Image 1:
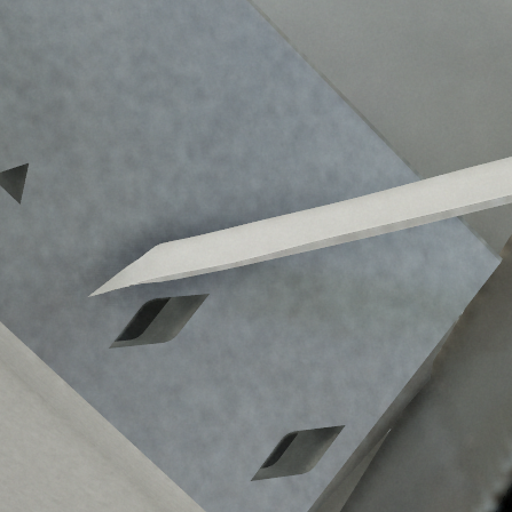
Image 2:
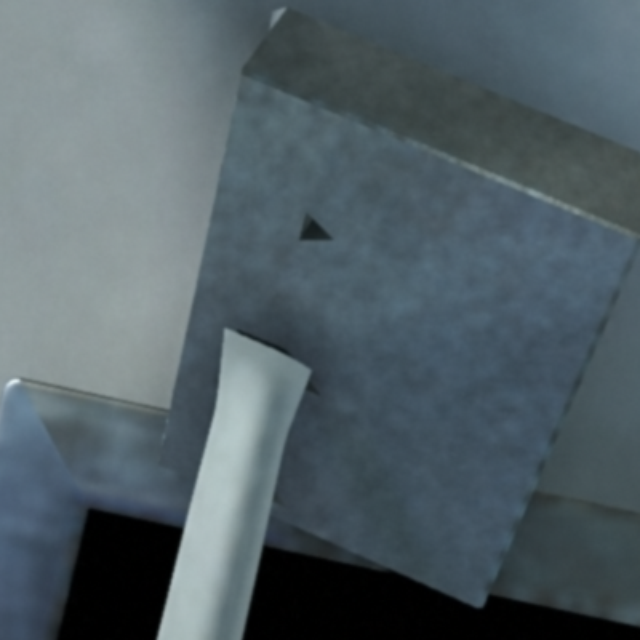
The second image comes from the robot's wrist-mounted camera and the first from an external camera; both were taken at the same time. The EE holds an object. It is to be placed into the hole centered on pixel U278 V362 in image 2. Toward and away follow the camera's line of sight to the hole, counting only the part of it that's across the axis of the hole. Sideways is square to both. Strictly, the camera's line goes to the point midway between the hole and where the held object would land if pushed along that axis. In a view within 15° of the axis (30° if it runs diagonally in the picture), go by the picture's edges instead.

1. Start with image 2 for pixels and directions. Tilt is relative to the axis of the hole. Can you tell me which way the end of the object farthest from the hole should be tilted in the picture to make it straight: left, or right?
Left
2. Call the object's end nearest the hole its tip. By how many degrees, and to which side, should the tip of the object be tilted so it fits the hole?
14° to the right
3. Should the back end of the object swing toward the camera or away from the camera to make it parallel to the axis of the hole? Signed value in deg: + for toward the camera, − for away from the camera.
1
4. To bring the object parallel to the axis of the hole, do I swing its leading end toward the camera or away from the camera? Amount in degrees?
1 deg away
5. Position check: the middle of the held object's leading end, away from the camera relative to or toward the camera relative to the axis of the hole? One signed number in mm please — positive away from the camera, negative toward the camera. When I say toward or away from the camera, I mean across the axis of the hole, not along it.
-9.5
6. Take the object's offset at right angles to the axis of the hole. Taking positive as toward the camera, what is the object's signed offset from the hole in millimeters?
+9.5 mm
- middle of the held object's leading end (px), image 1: [125, 269]
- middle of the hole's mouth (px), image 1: [159, 320]
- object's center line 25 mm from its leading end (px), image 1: [248, 241]
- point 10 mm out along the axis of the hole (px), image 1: [191, 322]
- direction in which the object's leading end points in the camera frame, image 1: [-0.66, 0.16, 0.73]
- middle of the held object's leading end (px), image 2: [269, 348]
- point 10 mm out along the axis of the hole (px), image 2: [249, 411]
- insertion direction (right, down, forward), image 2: [0.35, -0.60, 0.72]
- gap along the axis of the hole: 7.0 mm
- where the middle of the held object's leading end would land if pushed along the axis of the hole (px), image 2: [289, 314]
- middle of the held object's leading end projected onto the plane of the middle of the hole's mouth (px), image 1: [104, 269]
